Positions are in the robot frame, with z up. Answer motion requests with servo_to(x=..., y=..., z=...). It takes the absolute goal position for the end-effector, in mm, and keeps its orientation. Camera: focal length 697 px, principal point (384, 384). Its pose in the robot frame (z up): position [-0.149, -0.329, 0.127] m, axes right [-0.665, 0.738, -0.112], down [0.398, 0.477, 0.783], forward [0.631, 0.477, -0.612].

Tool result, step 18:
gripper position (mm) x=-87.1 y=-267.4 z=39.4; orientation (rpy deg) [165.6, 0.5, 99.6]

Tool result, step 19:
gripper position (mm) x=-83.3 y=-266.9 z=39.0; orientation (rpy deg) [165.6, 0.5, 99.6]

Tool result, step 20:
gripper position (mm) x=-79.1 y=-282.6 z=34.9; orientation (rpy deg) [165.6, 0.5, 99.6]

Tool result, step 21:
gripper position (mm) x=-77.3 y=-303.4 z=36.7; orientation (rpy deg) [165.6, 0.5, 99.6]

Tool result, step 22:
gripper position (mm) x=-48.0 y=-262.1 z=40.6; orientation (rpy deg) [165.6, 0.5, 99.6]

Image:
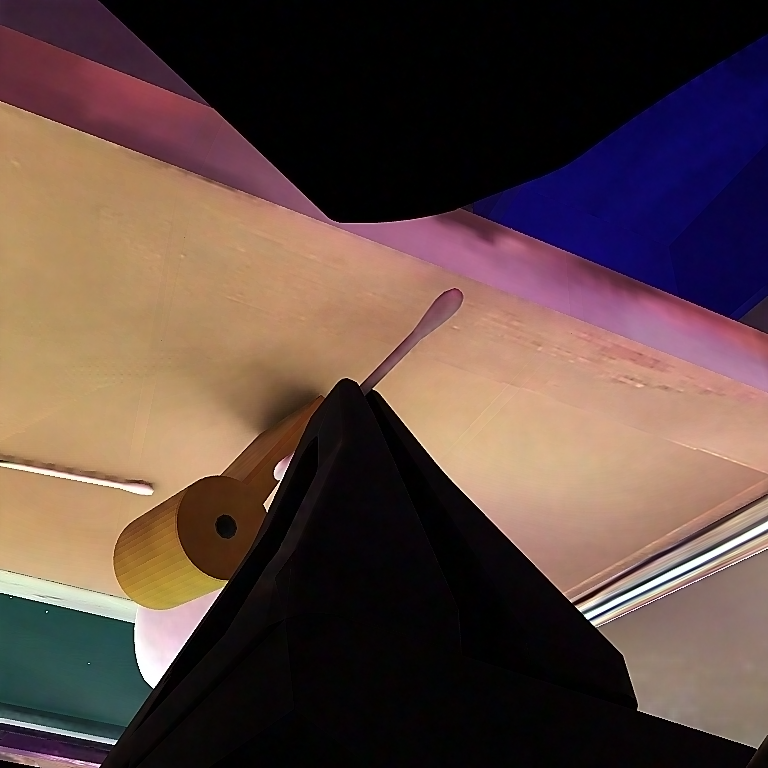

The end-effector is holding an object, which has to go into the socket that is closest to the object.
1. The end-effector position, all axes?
x=-48.0 y=-262.1 z=40.6

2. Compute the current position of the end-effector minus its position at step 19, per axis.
x=35.3 y=4.8 z=1.6

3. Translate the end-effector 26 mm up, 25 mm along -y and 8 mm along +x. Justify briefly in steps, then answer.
Now at x=-48.0 y=-262.1 z=40.6
Move by x=8.0 y=-25.0 z=26.0
x: -48.0 + 8.0 = -40.0
y: -262.1 - 25.0 = -287.1
z: 40.6 + 26.0 = 66.6
So: servo_to(x=-40.0, y=-287.1, z=66.6)

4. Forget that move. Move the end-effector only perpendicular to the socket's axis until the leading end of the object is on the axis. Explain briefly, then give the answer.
Now at x=-48.0 y=-262.1 z=40.6
Move by x=0.0 y=-1.3 z=8.6
x: -48.0 + 0.0 = -48.0
y: -262.1 - 1.3 = -263.4
z: 40.6 + 8.6 = 49.2
So: servo_to(x=-48.0, y=-263.4, z=49.2)
